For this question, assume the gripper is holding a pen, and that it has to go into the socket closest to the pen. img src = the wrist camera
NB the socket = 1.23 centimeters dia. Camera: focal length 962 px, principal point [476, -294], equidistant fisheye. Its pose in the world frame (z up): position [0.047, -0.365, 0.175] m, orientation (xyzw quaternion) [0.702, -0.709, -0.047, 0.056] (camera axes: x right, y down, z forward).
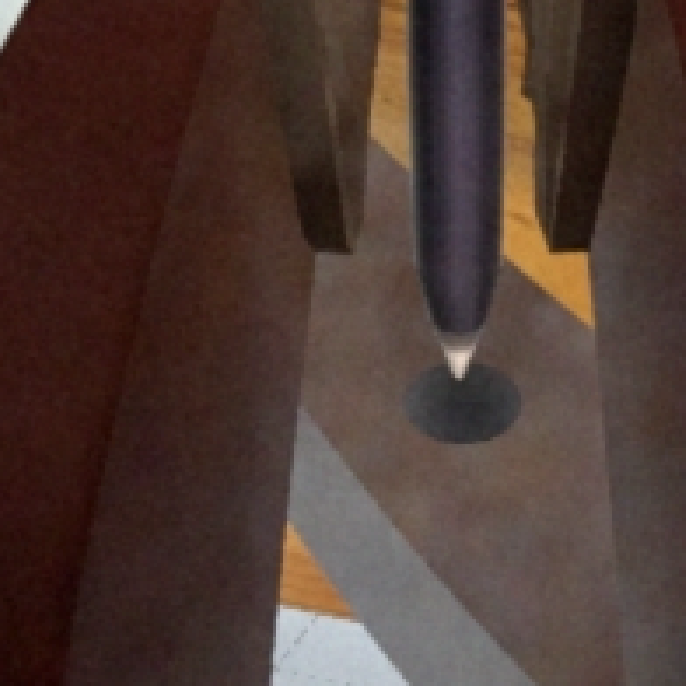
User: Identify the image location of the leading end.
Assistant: [459, 375]

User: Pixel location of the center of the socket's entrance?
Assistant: [463, 402]

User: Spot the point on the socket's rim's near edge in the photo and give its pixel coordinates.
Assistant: [464, 445]

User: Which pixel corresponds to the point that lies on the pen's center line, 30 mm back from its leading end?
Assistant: [457, 138]

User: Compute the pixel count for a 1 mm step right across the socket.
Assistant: 9.6

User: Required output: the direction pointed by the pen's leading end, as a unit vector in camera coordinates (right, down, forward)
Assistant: [0.00, 0.99, 0.13]

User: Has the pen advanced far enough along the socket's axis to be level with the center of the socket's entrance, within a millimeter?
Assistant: No

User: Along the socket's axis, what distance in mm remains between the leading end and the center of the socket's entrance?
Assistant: 8 mm

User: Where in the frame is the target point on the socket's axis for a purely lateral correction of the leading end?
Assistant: [461, 356]

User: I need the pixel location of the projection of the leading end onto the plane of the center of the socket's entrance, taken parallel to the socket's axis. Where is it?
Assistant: [460, 421]

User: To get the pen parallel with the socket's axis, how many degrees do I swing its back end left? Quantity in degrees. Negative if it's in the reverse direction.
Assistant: 1

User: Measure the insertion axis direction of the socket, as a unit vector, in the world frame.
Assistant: [-1.00, 0.00, 0.00]

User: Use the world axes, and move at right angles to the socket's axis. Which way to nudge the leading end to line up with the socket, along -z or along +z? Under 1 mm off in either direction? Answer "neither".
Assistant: -z

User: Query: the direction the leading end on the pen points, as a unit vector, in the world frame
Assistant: [-1.00, 0.01, 0.01]

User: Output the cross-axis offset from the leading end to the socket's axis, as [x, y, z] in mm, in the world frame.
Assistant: [0.0, -0.3, -2.8]

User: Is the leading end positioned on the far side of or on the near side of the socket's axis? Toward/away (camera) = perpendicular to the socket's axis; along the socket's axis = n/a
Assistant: Near side
